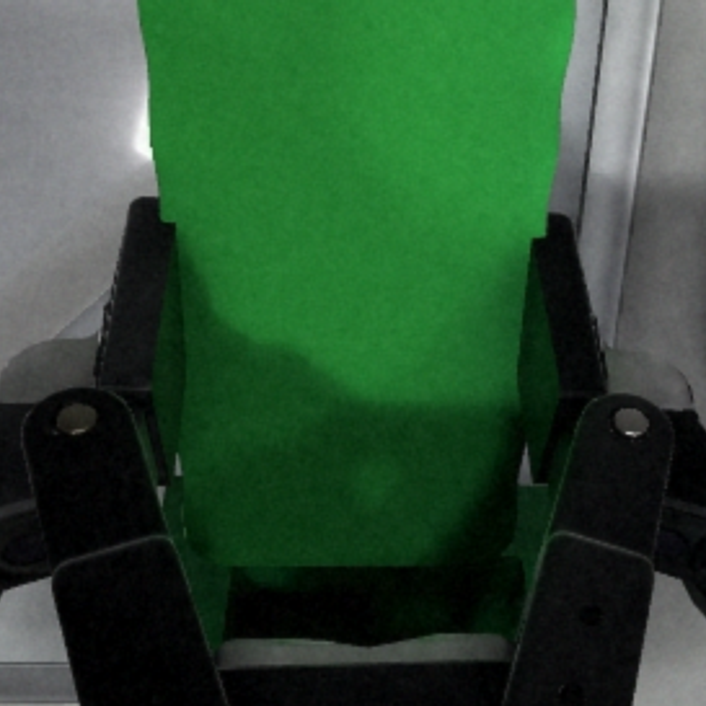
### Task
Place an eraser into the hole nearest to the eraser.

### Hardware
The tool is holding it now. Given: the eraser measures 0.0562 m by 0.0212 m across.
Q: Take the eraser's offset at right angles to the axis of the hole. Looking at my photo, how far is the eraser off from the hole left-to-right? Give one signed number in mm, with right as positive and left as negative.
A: -6 mm
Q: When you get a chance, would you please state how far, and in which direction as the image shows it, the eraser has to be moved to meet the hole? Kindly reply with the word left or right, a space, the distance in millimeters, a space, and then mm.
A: right 6 mm
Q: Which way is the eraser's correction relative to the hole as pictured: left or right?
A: Right
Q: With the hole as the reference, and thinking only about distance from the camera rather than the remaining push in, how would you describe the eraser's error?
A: Further from the camera than the target
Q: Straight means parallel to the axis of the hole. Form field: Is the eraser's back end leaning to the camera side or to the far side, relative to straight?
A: The back end leans 22° to the far side.
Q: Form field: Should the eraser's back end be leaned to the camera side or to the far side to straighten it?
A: The back end should be leaned 22° to the camera side.
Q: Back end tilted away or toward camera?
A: away
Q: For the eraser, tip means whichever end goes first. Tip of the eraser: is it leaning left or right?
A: Right.
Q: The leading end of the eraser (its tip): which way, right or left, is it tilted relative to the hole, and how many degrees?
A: Right, 3°
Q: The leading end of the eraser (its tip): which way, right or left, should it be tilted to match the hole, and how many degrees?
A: Left, 3°
